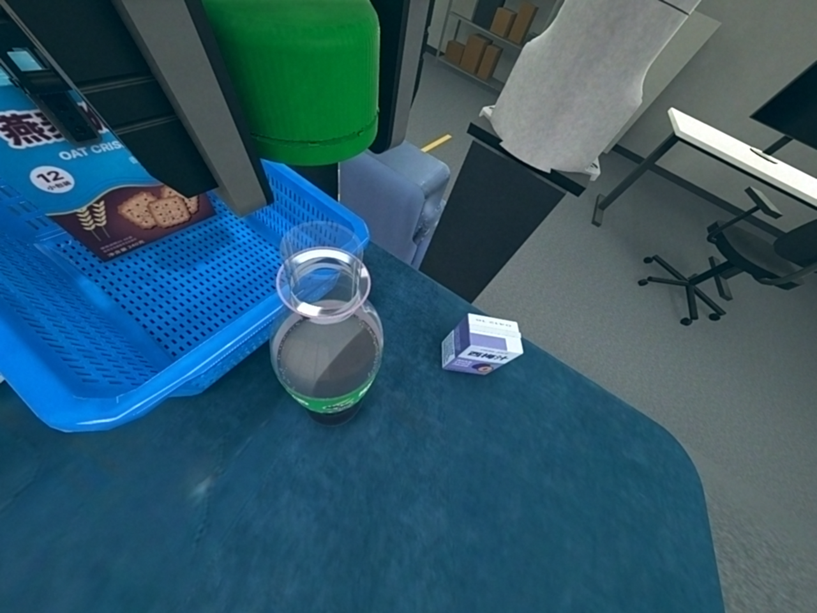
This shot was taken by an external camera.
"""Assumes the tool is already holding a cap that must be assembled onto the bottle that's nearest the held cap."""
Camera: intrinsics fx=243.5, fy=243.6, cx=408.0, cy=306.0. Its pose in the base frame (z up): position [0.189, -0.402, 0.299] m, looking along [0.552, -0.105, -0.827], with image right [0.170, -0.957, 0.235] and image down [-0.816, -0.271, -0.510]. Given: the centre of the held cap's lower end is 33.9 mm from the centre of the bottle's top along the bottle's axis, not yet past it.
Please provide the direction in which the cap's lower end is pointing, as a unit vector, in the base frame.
[0.09, -0.06, -0.99]
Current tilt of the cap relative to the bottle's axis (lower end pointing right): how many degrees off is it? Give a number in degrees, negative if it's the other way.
5
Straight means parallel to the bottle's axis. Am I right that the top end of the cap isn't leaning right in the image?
Yes
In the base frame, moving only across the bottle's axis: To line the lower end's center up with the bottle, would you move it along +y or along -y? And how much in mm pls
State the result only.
3.4 mm -y
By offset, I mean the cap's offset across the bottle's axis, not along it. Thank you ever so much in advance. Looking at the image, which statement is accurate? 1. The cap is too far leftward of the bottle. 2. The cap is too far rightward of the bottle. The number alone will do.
1
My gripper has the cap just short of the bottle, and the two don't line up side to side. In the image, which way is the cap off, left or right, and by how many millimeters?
Left, 2.2 mm
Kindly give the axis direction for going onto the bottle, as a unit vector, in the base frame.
[0.00, 0.00, -1.00]
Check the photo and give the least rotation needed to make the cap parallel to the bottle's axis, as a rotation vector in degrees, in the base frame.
[3, 5, 0]
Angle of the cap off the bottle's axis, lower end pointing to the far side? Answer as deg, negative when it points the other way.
3
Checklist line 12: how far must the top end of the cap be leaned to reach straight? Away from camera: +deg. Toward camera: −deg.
3°
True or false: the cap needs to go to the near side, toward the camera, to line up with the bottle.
True
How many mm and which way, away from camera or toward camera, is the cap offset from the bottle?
3.4 mm away from the camera.
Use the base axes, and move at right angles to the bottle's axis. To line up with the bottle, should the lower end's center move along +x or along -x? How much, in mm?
2.2 mm -x
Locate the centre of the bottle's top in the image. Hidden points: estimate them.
(323,248)
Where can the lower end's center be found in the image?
(301,118)
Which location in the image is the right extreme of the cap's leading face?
(376,122)
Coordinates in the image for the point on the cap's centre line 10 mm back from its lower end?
(288,51)
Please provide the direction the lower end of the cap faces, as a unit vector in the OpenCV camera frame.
[-0.17, 0.45, 0.88]
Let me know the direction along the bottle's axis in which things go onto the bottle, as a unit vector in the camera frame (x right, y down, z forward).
[-0.24, 0.51, 0.83]
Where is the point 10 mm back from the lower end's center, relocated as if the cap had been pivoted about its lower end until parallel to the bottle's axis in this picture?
(294,50)
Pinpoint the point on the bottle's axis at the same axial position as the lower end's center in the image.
(314,128)
